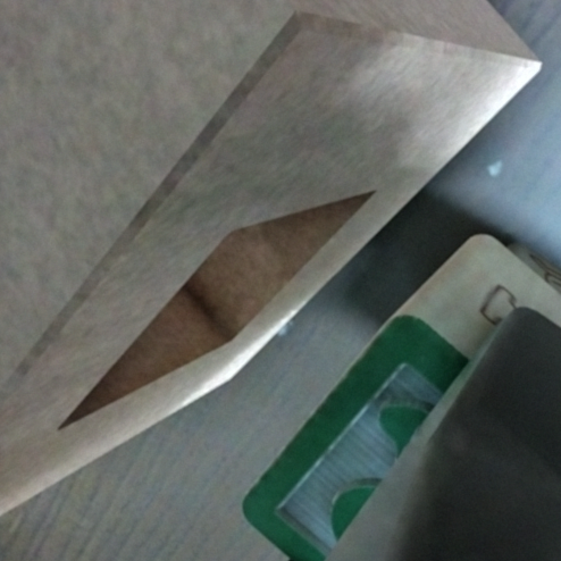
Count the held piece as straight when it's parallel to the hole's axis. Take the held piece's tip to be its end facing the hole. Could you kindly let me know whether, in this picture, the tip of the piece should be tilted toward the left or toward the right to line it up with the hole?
The tip should be tilted toward the right.

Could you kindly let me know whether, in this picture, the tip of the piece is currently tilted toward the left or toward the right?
The tip is tilted toward the left.

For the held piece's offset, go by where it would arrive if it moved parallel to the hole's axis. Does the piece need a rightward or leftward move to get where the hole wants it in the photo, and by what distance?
Leftward, 7.1 mm

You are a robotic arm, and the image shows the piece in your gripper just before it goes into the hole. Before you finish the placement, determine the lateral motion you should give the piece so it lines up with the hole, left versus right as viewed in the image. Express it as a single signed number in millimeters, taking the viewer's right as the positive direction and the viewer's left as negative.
-7.1 mm
